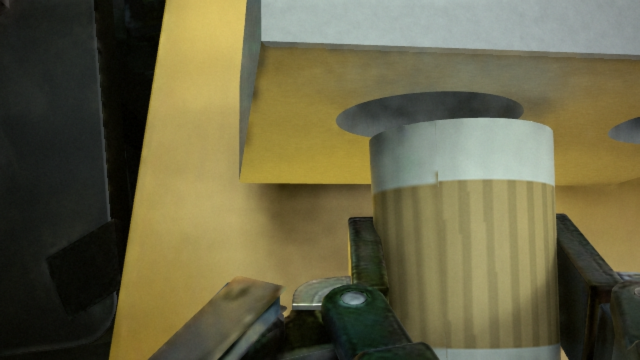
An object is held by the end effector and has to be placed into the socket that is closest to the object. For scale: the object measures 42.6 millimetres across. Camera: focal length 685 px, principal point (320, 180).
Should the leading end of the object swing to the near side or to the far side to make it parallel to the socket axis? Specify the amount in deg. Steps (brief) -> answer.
If it were straight, the object would be seen about 77° from end-on
It's seen about 78° from end-on
Its tail end leans 78 - 77 = 1° to the far side, so its leading end points to the near side
Answer: far side, 1 degree
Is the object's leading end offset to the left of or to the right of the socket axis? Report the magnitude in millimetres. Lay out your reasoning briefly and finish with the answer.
Leading end at (458, 139), socket at (427, 118)
Gap along the axis ≈ 5.0 mm
Pushed straight in, it lands at (457, 118)
Its miss has a component of 29.6 px right
Scale that way ≈ 4.25 px/mm
Offset = 29.6 / 4.25 = 7.0 mm
Answer: right, 7.0 mm
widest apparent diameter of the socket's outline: 189 px
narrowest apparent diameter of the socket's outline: 48 px
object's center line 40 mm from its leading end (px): (466, 310)
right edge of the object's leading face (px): (552, 134)
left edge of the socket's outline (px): (336, 124)
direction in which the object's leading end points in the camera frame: [-0.01, -0.99, 0.15]
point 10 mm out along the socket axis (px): (429, 159)
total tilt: 1 degree
